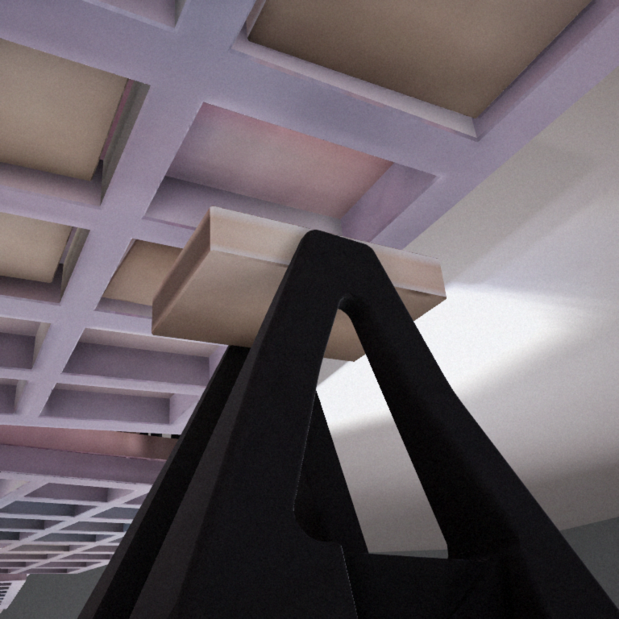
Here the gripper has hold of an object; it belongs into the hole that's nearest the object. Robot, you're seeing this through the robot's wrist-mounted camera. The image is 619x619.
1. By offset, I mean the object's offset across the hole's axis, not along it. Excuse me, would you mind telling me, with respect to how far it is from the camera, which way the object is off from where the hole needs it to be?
Too far from the camera
